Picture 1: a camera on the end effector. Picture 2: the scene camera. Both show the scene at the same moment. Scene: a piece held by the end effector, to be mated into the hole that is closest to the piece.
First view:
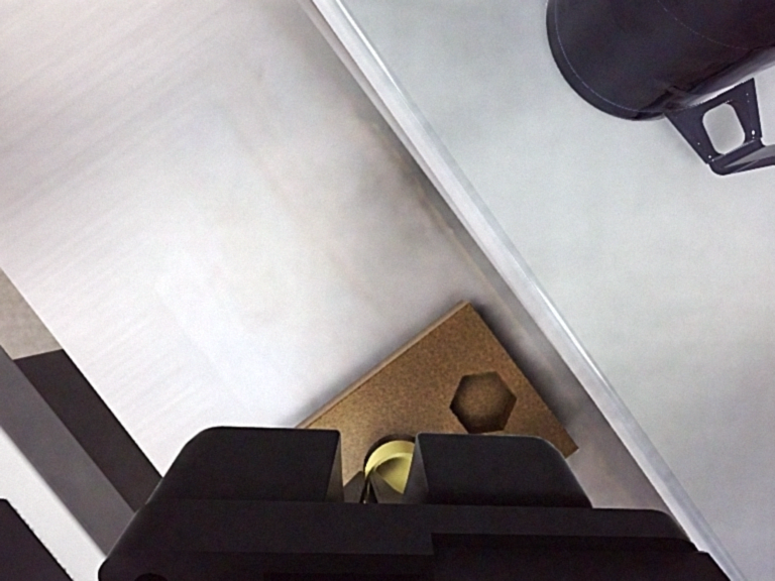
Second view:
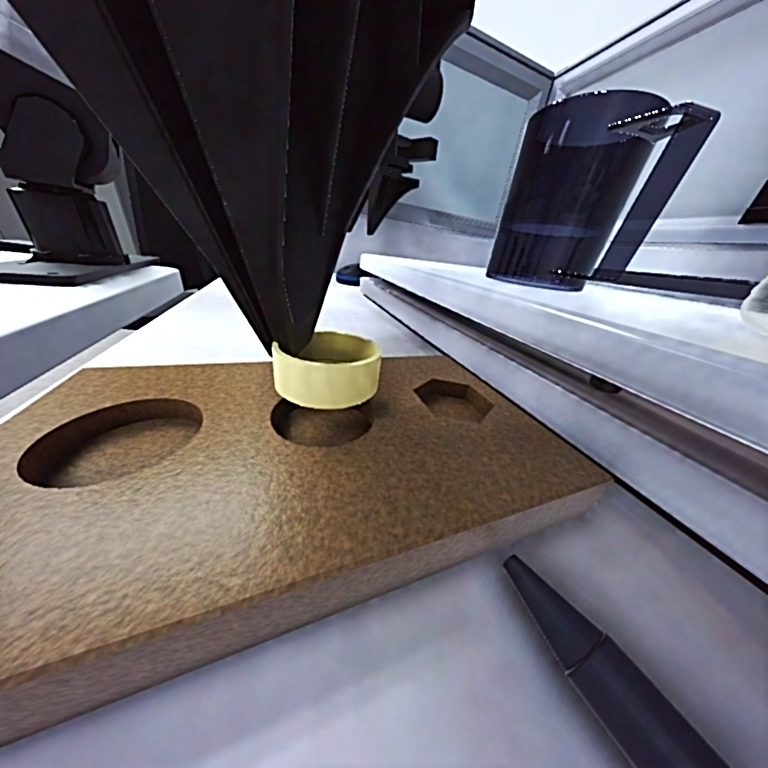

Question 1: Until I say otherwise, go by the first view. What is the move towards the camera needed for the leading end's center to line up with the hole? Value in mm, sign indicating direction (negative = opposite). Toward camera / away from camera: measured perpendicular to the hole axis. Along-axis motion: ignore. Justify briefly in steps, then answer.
The first view: leading end at (399, 474), hole at (398, 468)
The second view: leading end at (328, 384), hole at (325, 411)
Let g be the gap along the axis, d the offset away from the first view's camera, and s the offset to the right in the first view
s ≈ 0.2 mm
In the first view it looks 2.6 mm out along the axis: 0.48 g + 0.87 d = 2.6
In the second view it looks 8.6 mm out along the axis: 0.81 g - 0.54 d - 0.22 s = 8.6
Solving: g = 9.3 mm, d = -2.1 mm
So: -2.1
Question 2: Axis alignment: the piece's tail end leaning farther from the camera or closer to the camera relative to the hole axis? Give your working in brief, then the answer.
If it were straight, the piece would be seen about 30° from end-on
It's seen about 27° from end-on
Its tail end leans 30 - 27 = 3° closer to the camera, so its leading end points farther from the camera
So: closer
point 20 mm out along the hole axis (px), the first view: (401, 494)
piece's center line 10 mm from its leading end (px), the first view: (401, 486)
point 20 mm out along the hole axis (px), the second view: (325, 355)
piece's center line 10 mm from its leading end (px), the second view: (329, 354)
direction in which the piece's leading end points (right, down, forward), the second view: [-0.12, 0.89, 0.44]
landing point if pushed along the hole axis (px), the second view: (328, 408)
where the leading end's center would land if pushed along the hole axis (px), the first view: (398, 463)
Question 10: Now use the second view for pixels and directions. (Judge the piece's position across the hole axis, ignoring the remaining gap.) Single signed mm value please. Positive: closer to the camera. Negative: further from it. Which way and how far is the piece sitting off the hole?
-1.9
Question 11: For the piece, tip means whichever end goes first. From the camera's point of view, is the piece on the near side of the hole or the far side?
The far side.
